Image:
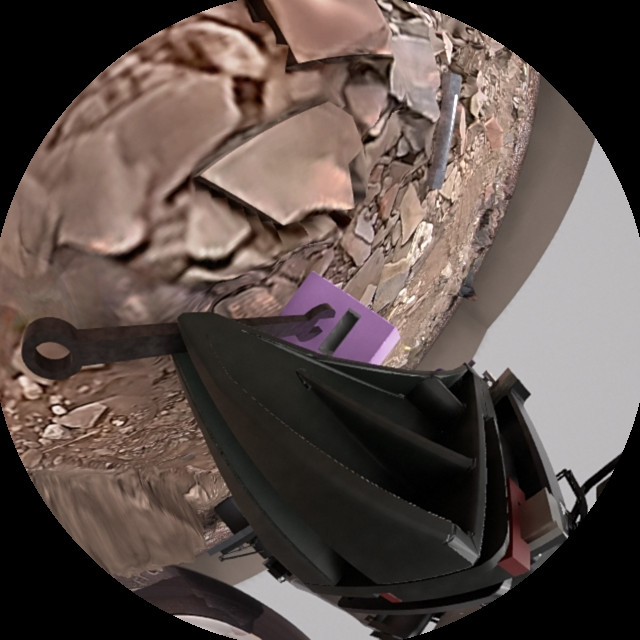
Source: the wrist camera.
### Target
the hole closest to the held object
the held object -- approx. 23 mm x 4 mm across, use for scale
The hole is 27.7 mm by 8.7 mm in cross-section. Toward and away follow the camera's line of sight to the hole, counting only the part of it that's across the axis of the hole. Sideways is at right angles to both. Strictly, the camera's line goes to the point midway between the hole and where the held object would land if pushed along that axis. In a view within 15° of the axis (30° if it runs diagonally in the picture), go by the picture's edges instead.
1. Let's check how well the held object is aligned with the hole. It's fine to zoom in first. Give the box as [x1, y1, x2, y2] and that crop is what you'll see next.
[230, 240, 380, 390]
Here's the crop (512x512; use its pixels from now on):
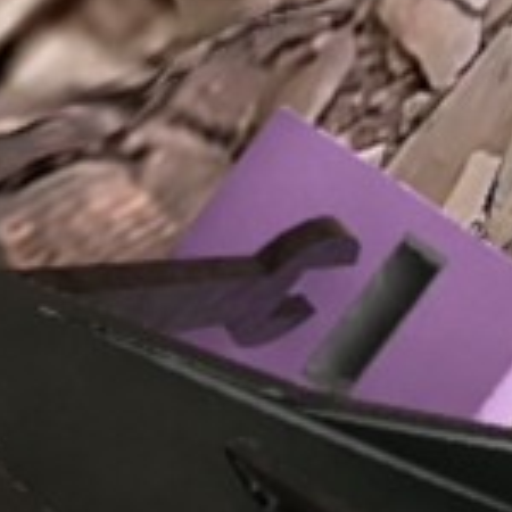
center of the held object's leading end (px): x=328, y=279
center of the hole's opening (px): x=373, y=318
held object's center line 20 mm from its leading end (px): x=247, y=288
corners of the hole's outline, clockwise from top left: x=403, y=239, x=441, y=267, x=342, y=397, x=306, y=367
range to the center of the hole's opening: 13.2 cm
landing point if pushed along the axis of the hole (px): x=361, y=299
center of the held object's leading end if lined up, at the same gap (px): x=341, y=300
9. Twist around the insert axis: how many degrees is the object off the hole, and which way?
11°, clockwise
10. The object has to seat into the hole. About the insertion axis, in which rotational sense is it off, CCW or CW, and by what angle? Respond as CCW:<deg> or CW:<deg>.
CW:11
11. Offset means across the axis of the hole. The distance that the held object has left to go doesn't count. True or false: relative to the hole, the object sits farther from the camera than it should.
True
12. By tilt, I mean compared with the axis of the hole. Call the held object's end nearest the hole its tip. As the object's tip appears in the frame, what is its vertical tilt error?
Tip tilted up
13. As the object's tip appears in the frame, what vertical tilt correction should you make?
Tip tilted down
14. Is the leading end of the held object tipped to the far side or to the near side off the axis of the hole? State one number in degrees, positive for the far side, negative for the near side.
-1
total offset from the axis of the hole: 4.0 mm
